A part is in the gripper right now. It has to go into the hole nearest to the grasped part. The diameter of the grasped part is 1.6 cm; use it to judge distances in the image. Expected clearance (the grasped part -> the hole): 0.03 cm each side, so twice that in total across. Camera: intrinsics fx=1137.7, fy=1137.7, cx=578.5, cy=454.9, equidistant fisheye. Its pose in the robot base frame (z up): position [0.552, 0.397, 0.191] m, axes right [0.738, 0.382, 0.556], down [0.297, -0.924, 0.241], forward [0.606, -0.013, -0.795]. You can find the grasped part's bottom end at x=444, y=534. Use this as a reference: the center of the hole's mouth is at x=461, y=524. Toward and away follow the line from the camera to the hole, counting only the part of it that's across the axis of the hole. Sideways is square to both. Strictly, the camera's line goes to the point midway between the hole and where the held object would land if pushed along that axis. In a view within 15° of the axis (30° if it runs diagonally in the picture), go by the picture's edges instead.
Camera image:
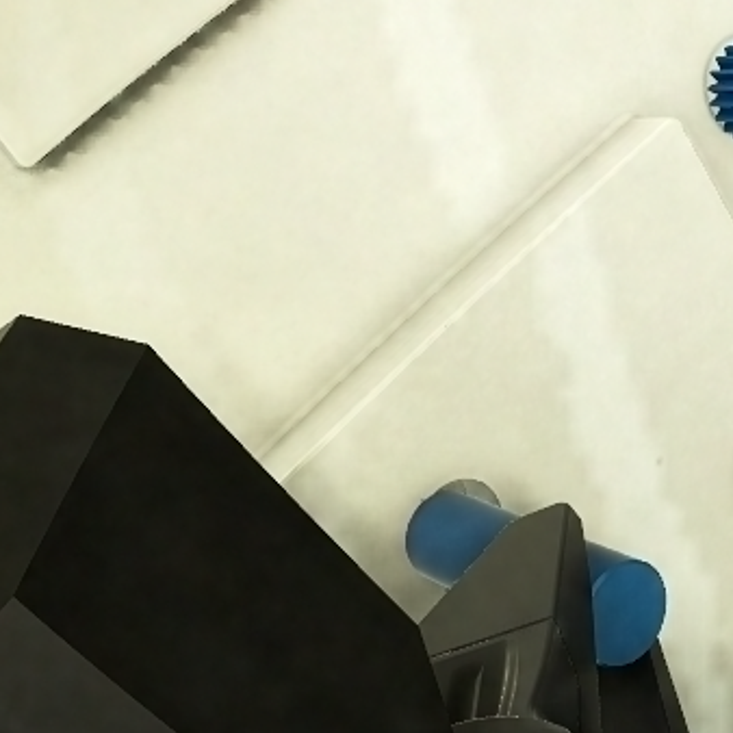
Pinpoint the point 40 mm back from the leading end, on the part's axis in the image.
x=586, y=598
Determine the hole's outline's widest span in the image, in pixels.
93 px
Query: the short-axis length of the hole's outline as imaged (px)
77 px
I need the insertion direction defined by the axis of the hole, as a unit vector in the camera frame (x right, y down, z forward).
[-0.56, -0.24, 0.80]
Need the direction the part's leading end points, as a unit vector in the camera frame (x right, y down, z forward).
[-0.62, -0.18, 0.77]
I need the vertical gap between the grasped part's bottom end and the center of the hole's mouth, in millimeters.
4.5 mm
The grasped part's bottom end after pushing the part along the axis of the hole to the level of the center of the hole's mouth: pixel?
x=432, y=527
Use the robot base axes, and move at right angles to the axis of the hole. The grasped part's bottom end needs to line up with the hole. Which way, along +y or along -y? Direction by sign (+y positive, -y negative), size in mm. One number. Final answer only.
2.1
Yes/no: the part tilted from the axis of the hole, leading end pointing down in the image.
Yes
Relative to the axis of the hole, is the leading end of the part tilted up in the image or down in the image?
Down
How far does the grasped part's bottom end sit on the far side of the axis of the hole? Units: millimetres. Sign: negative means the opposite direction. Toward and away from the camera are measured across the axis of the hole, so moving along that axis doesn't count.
-4.9
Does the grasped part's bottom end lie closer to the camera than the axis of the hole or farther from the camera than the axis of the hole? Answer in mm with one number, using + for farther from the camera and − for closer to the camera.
-4.9
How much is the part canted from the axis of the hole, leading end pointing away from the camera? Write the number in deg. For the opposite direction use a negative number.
-1
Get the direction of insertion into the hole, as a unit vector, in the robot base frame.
[0.00, 0.00, -1.00]
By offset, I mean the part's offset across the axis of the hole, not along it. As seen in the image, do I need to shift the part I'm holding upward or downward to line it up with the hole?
upward
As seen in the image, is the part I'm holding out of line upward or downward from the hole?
downward
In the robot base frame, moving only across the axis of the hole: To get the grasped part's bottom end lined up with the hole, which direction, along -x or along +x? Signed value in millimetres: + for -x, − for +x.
-5.4
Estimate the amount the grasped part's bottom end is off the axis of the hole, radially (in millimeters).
5.8 mm
